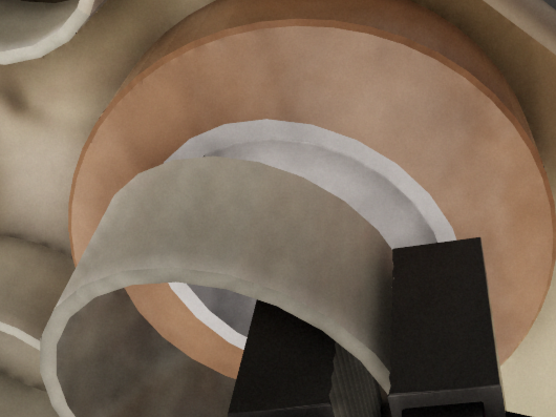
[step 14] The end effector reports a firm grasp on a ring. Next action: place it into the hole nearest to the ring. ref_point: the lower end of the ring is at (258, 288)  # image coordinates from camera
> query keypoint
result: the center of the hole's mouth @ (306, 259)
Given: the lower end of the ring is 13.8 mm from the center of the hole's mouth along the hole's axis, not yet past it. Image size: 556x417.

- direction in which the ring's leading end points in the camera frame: [0.11, -0.54, 0.84]
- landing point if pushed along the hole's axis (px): (272, 219)
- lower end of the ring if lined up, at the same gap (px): (297, 331)
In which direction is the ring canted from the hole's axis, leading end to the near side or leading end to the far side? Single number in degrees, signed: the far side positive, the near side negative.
-2
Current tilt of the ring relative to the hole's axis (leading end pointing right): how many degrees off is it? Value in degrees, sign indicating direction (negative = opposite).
1
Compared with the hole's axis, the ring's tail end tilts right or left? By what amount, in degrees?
1° left
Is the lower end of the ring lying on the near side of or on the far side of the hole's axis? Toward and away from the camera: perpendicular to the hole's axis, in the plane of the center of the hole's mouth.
near side
